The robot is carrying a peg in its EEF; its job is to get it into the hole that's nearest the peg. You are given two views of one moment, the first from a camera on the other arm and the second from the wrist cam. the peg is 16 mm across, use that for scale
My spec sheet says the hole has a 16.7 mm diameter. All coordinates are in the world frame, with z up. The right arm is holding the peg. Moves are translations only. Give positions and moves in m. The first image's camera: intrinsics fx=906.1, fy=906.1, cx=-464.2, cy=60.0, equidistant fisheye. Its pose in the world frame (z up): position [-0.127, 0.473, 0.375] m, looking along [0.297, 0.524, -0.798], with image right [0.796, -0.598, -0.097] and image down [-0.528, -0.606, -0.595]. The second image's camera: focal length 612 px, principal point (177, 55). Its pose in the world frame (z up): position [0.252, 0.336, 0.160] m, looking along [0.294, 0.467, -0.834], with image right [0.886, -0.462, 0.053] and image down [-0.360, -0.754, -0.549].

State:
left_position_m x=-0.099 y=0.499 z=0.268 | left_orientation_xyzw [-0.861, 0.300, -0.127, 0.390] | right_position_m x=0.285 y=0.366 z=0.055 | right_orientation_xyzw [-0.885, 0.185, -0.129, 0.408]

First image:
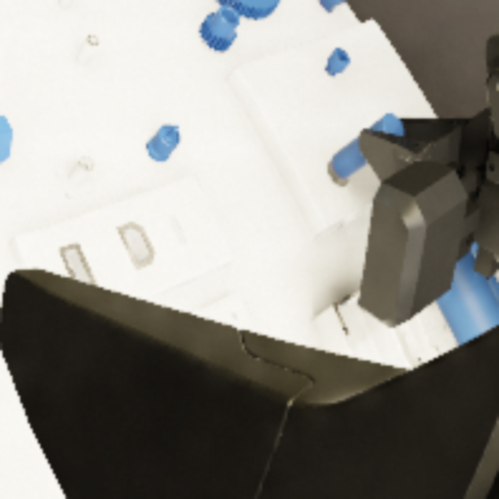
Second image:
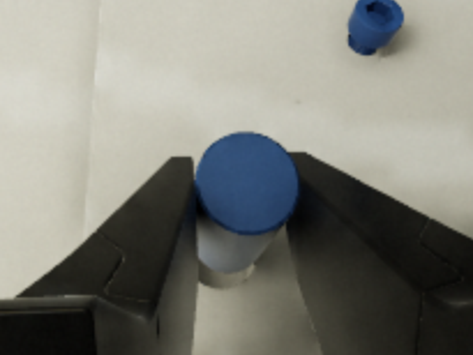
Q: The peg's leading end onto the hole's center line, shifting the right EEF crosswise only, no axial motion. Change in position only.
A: x=-0.002 y=-0.001 z=0.000
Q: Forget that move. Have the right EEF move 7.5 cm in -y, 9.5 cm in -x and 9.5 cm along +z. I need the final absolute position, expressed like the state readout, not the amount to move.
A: x=0.190 y=0.291 z=0.150
